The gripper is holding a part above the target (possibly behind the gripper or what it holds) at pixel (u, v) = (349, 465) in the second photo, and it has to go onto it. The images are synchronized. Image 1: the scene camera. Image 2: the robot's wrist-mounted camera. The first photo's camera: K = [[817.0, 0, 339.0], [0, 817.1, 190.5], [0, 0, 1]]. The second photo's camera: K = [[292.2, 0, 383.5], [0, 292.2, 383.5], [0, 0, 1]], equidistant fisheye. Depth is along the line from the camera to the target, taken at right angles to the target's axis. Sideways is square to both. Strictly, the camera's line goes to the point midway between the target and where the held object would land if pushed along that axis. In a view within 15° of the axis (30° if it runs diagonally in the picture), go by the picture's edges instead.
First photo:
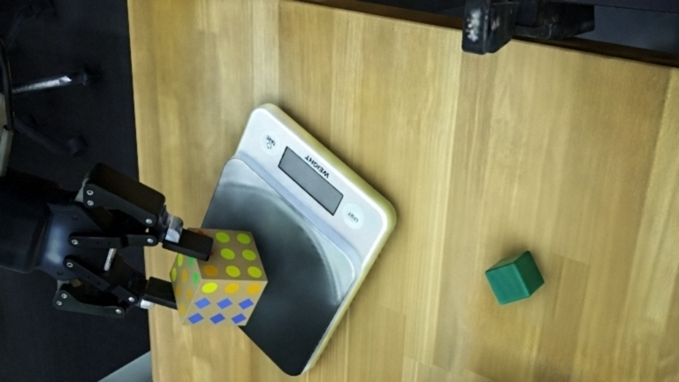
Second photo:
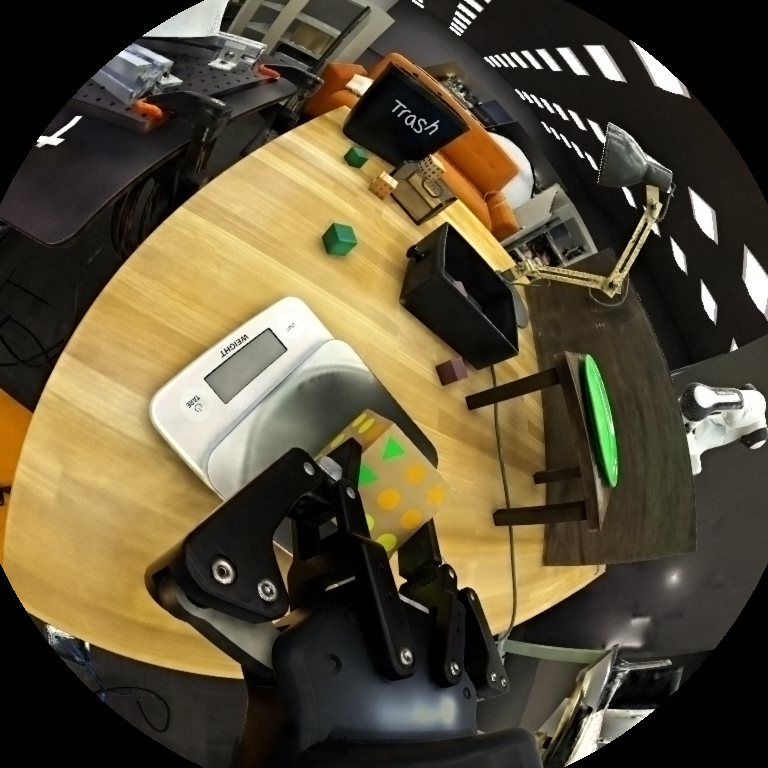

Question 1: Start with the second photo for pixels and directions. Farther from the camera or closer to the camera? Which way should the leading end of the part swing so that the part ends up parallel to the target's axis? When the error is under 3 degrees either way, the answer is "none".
Closer
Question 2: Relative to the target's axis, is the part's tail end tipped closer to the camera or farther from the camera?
Closer
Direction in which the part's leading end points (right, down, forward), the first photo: [0.87, 0.08, 0.49]
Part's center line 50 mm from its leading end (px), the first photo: (191, 276)
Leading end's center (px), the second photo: (363, 465)
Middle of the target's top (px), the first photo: (263, 270)
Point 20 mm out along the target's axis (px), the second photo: (365, 463)
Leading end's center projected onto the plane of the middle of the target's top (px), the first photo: (262, 270)
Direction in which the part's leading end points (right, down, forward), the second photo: [-0.29, -0.04, 0.96]
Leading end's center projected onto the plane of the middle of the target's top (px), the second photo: (350, 467)
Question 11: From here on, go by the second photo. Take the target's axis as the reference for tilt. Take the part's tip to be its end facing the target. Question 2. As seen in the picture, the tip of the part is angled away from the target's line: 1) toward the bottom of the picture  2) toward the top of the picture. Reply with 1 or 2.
2
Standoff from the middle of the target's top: 17.0 mm
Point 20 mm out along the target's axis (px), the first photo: (246, 279)
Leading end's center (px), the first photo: (248, 278)
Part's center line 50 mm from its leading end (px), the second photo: (385, 495)
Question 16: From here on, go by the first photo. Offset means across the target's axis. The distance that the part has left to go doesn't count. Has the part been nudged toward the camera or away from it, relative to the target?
Away from it
